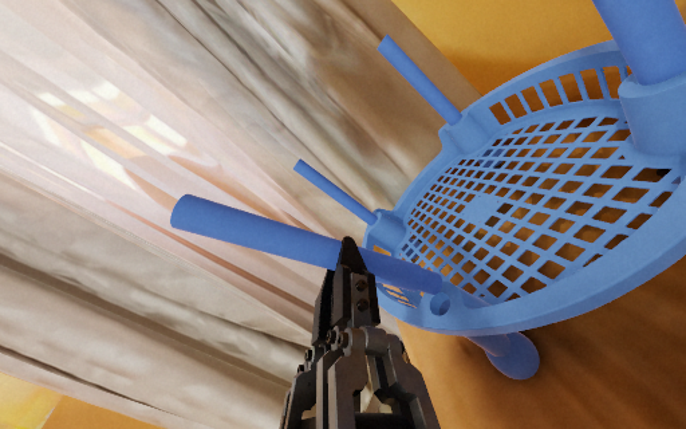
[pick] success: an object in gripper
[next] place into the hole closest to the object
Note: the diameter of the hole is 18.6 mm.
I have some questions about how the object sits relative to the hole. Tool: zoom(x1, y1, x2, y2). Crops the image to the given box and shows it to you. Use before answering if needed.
zoom(350, 200, 500, 350)
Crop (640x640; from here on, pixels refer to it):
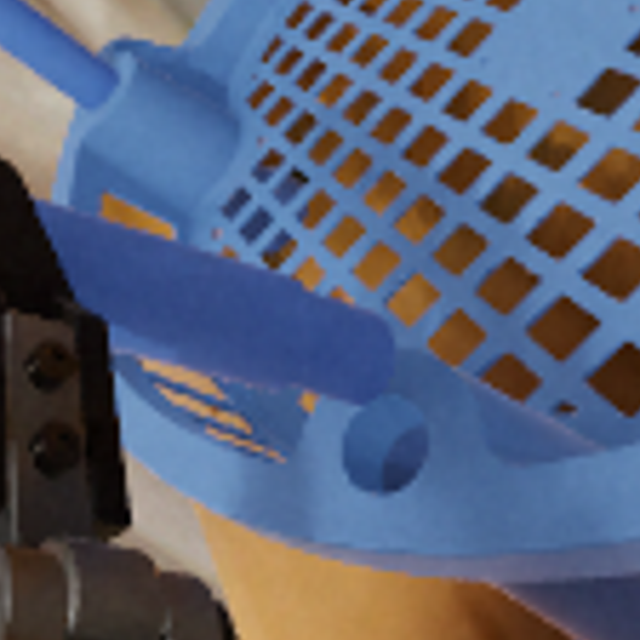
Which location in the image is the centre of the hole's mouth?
[382, 444]
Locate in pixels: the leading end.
[363, 357]
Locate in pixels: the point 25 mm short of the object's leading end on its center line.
[254, 325]
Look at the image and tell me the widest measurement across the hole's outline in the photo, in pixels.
100
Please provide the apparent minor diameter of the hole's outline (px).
85
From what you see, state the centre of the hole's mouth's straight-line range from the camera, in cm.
19.7 cm
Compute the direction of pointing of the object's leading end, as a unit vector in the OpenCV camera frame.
[0.91, 0.32, 0.26]
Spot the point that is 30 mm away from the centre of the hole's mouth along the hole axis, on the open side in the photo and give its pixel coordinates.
[272, 369]
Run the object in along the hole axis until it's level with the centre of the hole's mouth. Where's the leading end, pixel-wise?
[404, 386]
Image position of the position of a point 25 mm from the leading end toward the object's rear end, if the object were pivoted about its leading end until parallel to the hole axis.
[271, 292]
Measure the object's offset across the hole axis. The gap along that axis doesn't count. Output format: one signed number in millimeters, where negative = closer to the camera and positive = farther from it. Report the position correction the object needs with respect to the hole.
-3
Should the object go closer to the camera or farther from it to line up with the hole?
Closer
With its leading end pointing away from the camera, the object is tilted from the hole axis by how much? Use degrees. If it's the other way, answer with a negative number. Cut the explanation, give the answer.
0
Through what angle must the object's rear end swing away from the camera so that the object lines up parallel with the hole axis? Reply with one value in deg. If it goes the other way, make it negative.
0
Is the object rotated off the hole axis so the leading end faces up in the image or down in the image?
Up
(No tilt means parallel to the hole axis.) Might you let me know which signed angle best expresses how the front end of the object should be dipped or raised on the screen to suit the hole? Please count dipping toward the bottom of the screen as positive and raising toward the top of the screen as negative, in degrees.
+16°
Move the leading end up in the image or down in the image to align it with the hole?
Down
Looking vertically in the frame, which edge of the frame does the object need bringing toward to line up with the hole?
The bottom edge
